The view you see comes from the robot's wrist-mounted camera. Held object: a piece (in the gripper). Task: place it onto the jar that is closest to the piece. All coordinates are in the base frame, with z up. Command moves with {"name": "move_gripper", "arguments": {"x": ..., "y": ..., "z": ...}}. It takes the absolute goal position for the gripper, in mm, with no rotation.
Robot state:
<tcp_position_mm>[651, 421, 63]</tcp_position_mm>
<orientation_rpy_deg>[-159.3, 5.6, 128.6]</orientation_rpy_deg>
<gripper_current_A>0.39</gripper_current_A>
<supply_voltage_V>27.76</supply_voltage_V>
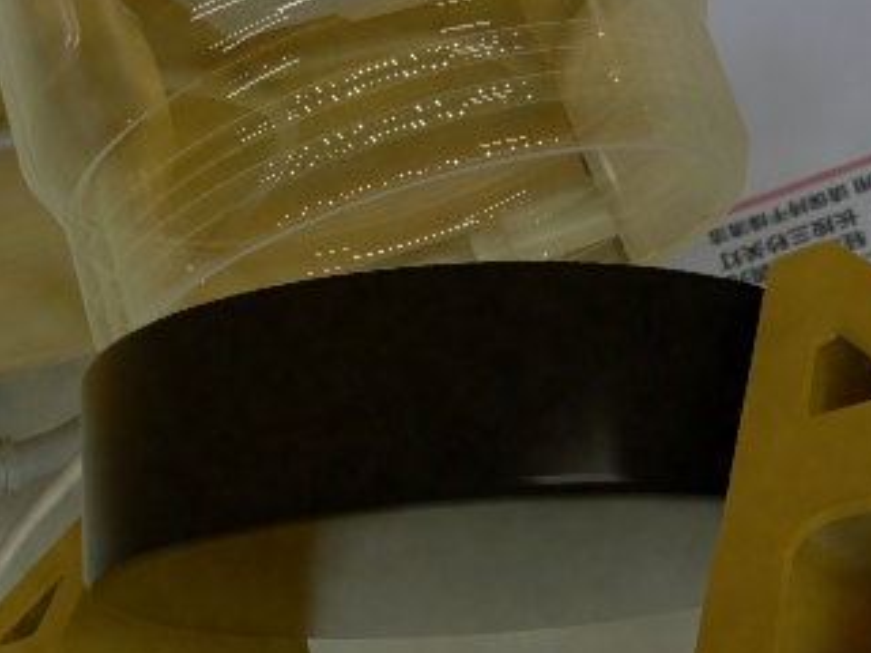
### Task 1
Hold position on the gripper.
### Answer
{"name": "move_gripper", "arguments": {"x": 651, "y": 421, "z": 63}}
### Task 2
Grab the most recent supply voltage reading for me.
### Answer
27.76 V
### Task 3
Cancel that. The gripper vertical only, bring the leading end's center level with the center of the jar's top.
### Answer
{"name": "move_gripper", "arguments": {"x": 651, "y": 421, "z": 56}}
